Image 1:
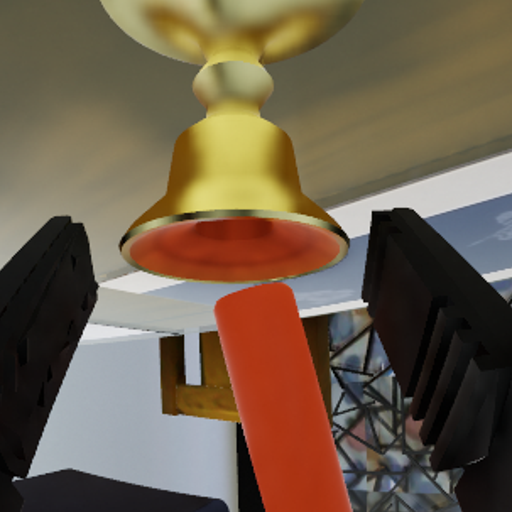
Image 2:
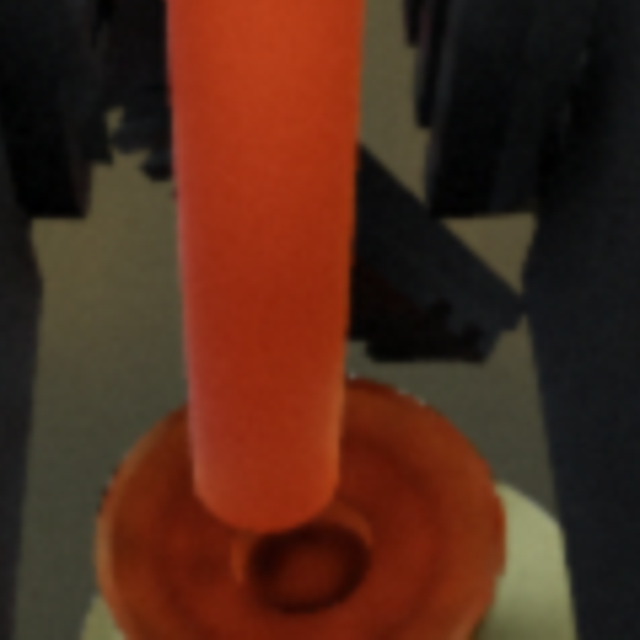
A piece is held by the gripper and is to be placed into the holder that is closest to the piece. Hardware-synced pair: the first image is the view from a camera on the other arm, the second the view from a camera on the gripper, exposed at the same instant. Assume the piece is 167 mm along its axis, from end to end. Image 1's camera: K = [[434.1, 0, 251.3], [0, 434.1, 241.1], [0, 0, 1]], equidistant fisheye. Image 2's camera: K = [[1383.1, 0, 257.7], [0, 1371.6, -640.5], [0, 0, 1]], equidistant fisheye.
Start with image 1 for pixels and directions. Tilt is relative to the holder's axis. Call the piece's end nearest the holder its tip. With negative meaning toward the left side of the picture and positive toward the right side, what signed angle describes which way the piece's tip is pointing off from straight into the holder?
-13°

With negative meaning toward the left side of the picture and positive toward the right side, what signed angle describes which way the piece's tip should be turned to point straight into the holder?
+13°

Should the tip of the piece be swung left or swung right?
It should be swung right.

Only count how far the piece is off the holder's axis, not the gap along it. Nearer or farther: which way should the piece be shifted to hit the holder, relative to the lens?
Farther

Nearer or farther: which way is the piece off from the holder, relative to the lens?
Nearer

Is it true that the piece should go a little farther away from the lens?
Yes

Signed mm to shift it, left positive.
2 mm

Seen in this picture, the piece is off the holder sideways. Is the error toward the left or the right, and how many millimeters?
Toward the right, 2 mm

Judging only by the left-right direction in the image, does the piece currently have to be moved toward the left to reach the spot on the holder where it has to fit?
Yes
